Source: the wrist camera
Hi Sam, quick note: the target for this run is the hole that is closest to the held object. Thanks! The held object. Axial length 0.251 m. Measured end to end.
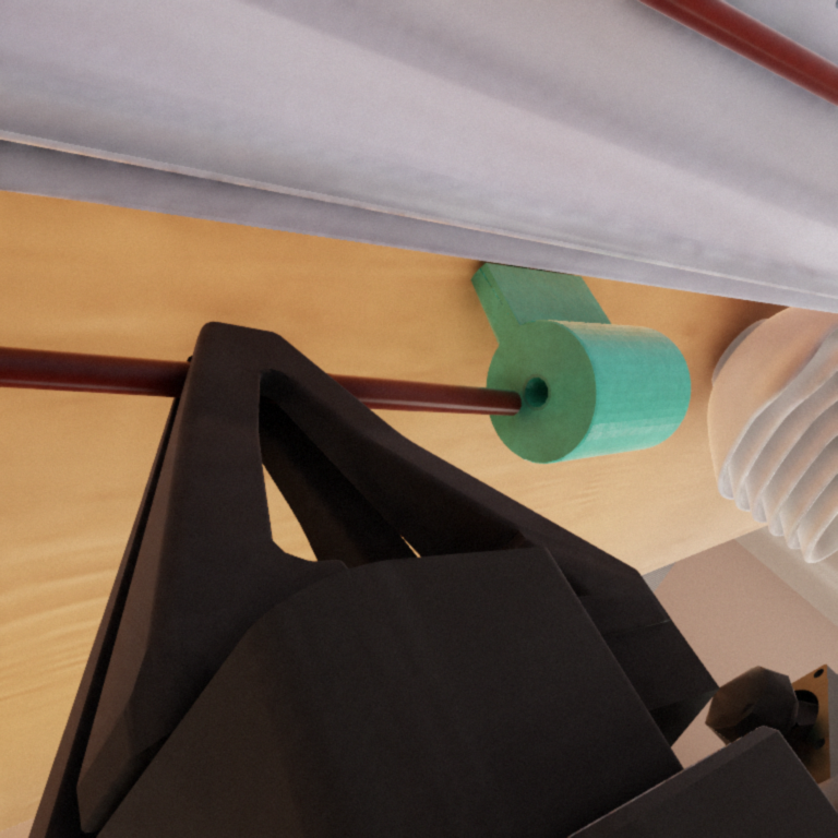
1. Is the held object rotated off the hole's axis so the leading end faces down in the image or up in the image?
down
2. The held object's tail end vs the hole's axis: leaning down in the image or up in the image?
up
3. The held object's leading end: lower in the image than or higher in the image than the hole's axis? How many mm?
lower, 2.4 mm
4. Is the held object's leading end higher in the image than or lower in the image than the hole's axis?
lower
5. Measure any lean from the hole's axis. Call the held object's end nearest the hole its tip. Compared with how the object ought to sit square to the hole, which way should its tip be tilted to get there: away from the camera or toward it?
Toward it
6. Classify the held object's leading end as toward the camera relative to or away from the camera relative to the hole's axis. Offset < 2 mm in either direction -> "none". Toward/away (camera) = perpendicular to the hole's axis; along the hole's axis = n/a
away
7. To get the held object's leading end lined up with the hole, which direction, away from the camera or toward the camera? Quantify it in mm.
toward, 6.8 mm
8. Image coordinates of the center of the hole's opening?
(536, 392)
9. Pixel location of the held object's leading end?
(511, 403)
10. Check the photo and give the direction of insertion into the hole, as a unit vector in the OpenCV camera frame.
[0.77, -0.05, 0.63]
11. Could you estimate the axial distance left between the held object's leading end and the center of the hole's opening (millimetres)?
1.8 mm
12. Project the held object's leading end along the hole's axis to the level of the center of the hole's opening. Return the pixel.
(516, 402)
